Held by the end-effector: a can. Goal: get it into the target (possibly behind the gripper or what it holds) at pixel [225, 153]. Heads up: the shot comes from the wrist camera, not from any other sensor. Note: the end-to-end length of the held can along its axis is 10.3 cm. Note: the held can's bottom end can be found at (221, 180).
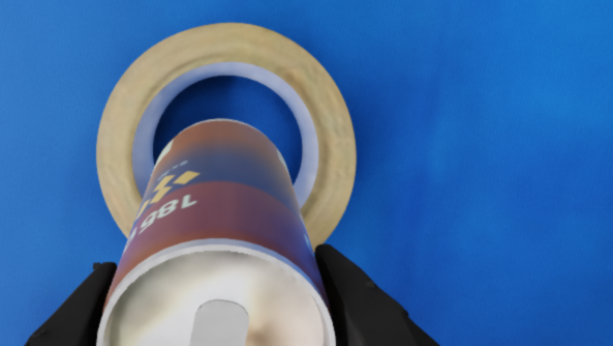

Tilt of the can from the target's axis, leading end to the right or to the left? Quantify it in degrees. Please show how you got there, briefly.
Leading end at (221, 180)
50 mm back along its center line: (219, 239)
If it were straight, that would be at (217, 195)
The difference has a component of 2.6 px to the right
At about 3.3 px/mm, that's 2.6 / 3.3 = 0.8 mm
Its rear end leans asin(0.8 / 50) = 1° that way, so its leading end points to the left
Answer: left, 1°
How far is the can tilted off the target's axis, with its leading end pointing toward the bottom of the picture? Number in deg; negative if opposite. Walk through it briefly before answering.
Leading end at (221, 180)
50 mm back along its center line: (219, 239)
If it were straight, that would be at (217, 195)
The difference has a component of 45.5 px toward the bottom of the picture
At about 3.31 px/mm, that's 45.5 / 3.31 = 13.7 mm
Its rear end leans asin(13.7 / 50) = 16° that way, so its leading end points toward the top of the picture
Answer: -16
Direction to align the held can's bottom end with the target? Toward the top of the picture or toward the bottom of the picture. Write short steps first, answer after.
Leading end at (221, 180), target at (225, 153)
Gap along the axis ≈ 11.5 mm
Pushed straight in, it lands at (222, 178)
Its miss has a component of 24.9 px toward the bottom of the picture
Scale that way ≈ 2.44 px/mm
Offset = 24.9 / 2.44 = 10.2 mm
Answer: up
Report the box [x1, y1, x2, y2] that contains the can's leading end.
[156, 118, 285, 239]
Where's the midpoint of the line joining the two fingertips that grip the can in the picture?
(217, 271)
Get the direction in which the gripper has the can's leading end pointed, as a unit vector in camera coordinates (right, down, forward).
[-0.03, -0.26, 0.97]
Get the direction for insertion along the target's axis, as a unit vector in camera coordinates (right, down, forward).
[-0.02, 0.02, 1.00]
